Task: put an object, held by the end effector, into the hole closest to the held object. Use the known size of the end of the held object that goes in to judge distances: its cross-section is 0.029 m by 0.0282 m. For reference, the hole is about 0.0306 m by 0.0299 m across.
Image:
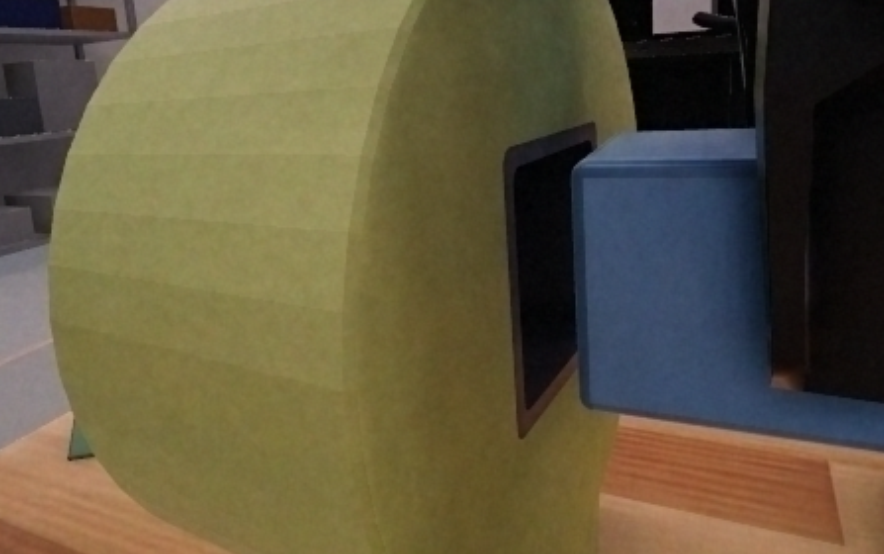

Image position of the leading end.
(596, 254)
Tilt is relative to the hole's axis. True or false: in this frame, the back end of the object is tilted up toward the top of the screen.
True
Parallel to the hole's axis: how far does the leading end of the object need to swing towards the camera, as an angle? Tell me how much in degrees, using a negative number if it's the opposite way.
-6.2
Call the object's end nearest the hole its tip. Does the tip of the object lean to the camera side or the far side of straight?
It leans to the camera side, by 6.2°.
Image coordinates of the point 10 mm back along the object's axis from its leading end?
(678, 259)
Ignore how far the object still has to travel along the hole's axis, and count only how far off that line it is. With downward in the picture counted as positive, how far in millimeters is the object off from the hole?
-1 mm
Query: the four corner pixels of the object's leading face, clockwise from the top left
(567, 163), (611, 131), (616, 317), (577, 413)
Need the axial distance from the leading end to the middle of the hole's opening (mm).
6
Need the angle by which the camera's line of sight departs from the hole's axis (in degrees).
70.3
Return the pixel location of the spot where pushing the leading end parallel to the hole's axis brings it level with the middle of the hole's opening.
(553, 251)
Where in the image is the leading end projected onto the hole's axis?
(604, 264)
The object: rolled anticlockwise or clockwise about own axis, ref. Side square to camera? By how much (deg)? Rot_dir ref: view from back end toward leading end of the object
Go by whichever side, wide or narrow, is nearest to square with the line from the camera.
17.7° anticlockwise
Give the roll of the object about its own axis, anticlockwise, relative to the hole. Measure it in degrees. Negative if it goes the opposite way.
1.0
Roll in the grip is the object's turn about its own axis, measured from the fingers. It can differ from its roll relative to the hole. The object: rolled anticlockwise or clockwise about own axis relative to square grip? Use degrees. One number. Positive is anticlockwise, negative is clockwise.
-0.7
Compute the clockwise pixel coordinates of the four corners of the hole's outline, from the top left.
(512, 168), (591, 138), (598, 325), (525, 415)
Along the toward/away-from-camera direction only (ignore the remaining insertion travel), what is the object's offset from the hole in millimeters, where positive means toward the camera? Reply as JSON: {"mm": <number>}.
{"mm": 4}
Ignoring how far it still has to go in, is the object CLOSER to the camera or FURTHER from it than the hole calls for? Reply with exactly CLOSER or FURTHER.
CLOSER
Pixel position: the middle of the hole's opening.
(562, 260)
